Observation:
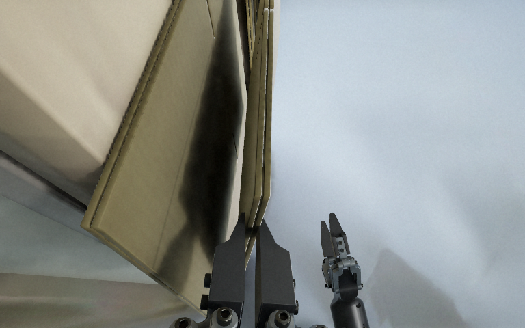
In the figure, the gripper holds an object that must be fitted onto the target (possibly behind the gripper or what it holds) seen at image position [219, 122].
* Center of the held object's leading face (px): [248, 127]
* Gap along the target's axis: 24.7 mm
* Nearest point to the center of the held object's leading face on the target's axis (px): [248, 123]
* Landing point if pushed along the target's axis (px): [217, 126]
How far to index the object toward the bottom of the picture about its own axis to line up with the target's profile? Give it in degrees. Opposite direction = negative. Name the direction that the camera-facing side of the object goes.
0
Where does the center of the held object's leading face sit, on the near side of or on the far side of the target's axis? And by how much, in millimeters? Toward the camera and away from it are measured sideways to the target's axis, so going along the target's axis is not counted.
Can't tell exactly from this view: probably between 10.0 mm to the near side and 6.0 mm to the far side. I'd look again from closer, or from another side.
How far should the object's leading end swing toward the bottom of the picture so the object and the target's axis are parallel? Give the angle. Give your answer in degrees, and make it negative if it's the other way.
4
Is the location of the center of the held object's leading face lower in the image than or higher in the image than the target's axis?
Lower
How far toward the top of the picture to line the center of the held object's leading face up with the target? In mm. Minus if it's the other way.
3.0
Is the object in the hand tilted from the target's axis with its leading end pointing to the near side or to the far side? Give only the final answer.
Near side
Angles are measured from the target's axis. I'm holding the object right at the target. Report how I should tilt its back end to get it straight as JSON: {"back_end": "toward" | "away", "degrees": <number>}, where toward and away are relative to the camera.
{"back_end": "toward", "degrees": 9}
